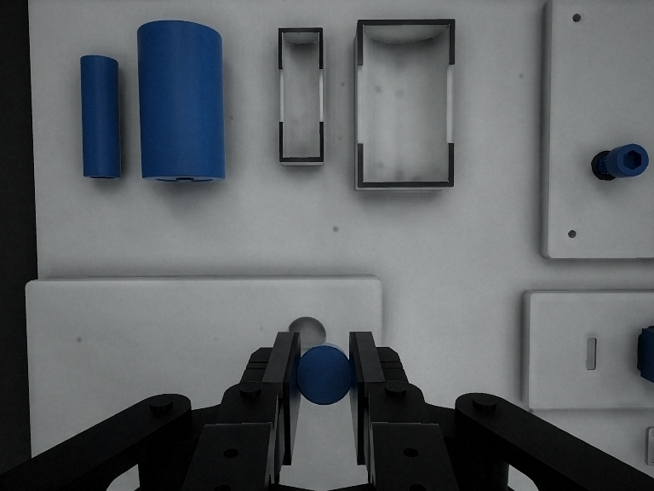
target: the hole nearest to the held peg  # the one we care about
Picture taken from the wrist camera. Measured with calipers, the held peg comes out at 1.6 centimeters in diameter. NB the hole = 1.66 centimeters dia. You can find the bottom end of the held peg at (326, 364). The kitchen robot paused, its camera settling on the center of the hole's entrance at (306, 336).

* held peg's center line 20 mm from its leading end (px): (325, 368)
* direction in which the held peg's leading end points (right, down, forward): [0.01, 0.18, 0.98]
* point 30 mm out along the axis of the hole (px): (302, 356)
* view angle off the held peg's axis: 3°
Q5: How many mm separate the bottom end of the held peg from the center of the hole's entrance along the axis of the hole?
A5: Hard to tell when looking along the axis: about 17 to 39 mm. A look from the side would settle it.
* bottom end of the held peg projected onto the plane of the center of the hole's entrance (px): (327, 347)
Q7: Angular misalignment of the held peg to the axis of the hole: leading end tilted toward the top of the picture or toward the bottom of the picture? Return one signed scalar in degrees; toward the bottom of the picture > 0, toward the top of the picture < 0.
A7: 13
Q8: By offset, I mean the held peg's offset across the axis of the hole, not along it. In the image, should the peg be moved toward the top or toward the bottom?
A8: Top
